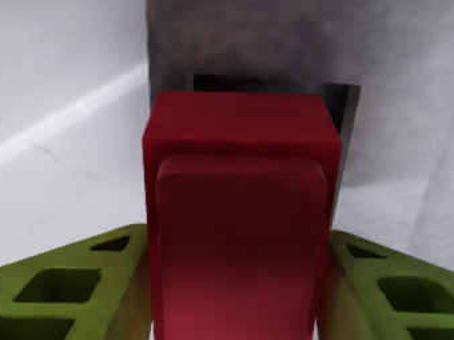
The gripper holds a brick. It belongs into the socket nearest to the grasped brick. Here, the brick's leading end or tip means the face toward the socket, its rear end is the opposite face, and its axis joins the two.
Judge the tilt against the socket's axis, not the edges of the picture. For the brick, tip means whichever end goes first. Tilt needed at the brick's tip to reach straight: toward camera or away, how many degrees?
Toward, 4°
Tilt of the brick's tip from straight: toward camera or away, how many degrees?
Away, 4°
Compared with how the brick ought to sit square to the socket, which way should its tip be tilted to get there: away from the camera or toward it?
Toward it
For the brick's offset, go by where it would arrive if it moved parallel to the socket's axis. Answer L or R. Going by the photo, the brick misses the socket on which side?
L
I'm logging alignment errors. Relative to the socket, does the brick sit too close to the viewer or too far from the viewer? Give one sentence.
It sits too close to the viewer.
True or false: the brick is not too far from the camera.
True
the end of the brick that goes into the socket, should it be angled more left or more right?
right
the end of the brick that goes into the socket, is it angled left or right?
left
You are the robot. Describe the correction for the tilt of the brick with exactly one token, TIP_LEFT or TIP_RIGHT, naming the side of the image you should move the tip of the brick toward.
TIP_RIGHT
